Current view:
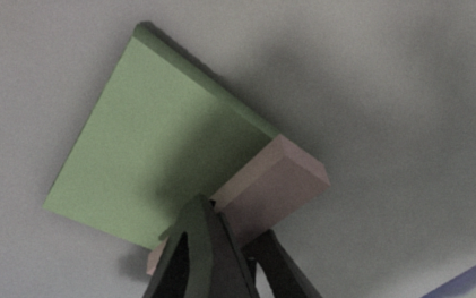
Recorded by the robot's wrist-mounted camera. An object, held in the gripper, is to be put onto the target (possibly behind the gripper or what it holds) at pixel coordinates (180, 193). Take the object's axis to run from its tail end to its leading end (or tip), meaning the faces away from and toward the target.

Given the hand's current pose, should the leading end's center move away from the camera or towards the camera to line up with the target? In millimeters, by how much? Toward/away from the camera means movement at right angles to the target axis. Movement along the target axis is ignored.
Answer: 2.1 mm towards
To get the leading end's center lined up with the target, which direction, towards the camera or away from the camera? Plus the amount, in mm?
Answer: 2.1 mm towards
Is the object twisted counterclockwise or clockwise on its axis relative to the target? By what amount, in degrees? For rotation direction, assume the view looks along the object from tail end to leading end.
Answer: 1 deg counterclockwise
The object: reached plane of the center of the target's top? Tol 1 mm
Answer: no
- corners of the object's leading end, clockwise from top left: x=148, y=254, x=279, y=133, x=324, y=164, x=187, y=267
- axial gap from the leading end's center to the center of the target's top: 9.3 mm
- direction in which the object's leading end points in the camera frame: [-0.05, -0.80, 0.59]
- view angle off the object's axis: 52 deg
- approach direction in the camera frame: [-0.04, -0.77, 0.64]
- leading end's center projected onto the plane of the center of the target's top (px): x=221, y=198
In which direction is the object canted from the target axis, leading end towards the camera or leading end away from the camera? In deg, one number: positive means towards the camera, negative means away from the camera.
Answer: +3
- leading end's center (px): x=222, y=216
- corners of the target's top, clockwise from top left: x=131, y=33, x=327, y=178, x=203, y=270, x=40, y=208
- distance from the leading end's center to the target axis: 15.8 mm
